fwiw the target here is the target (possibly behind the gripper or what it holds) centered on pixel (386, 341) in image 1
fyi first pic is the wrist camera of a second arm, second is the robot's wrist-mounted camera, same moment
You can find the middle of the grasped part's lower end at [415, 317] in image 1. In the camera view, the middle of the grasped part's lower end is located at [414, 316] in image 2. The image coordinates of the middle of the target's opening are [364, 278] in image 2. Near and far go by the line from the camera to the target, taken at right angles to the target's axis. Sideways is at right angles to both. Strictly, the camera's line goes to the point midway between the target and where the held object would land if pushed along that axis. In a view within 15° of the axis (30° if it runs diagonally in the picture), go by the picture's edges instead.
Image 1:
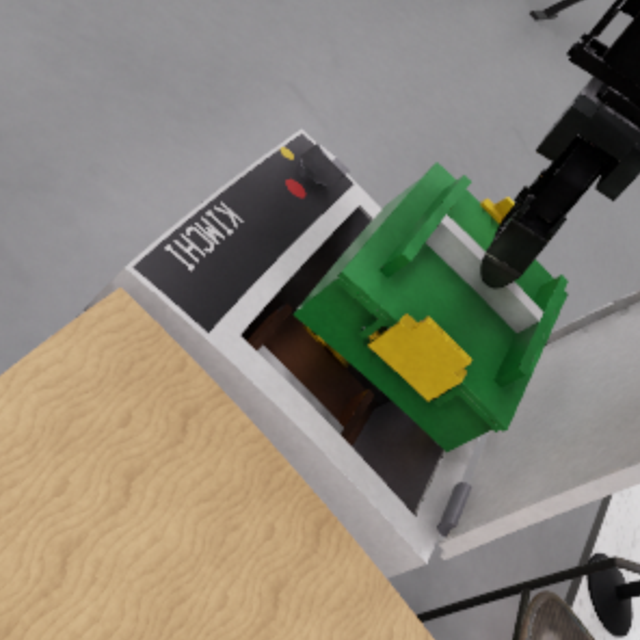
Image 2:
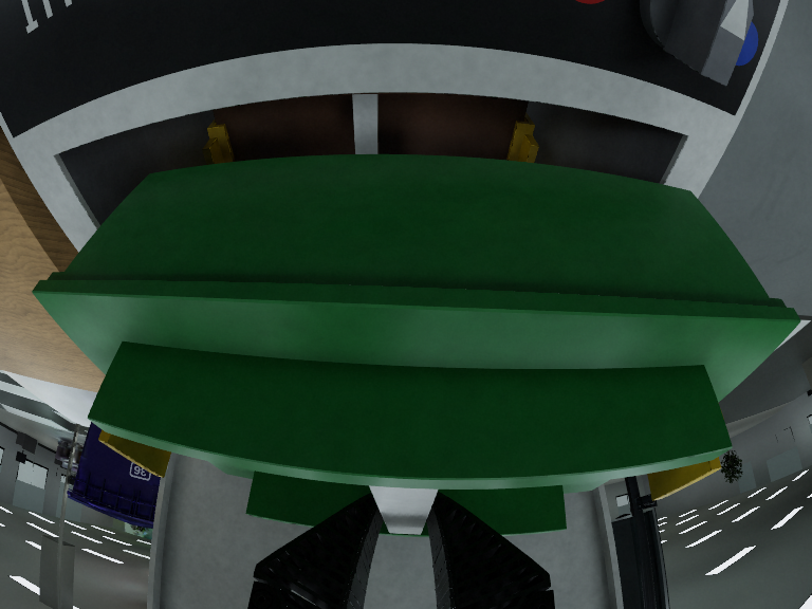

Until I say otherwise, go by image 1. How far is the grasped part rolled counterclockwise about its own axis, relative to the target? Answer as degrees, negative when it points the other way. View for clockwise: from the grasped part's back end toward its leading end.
1
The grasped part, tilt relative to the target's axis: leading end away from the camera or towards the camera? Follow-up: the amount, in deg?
7° away
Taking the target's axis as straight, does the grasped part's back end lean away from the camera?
No
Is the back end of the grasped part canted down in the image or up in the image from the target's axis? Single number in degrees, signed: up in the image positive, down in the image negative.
4
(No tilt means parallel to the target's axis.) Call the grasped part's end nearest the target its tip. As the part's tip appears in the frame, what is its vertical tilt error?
Tip tilted down
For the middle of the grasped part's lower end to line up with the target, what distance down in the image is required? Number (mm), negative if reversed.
6
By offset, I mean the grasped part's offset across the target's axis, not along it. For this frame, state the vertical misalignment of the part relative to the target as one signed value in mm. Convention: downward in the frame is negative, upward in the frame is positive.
+6 mm
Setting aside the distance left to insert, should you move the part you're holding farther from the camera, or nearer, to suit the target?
Nearer
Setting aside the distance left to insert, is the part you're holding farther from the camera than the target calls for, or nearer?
Farther
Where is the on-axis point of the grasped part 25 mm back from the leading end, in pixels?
[438, 302]
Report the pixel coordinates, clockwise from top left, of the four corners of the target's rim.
[359, 204], [489, 353], [415, 517], [239, 335]
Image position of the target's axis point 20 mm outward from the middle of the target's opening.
[406, 330]
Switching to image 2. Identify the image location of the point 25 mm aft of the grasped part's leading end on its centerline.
[412, 365]
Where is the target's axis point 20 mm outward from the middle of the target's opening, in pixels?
[362, 314]
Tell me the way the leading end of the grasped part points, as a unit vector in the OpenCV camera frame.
[0.05, -0.75, 0.66]
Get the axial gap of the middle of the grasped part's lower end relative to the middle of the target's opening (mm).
21
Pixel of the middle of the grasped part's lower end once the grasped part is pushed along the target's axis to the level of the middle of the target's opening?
[412, 277]
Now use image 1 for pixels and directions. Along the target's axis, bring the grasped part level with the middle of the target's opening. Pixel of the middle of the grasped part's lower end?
[394, 329]
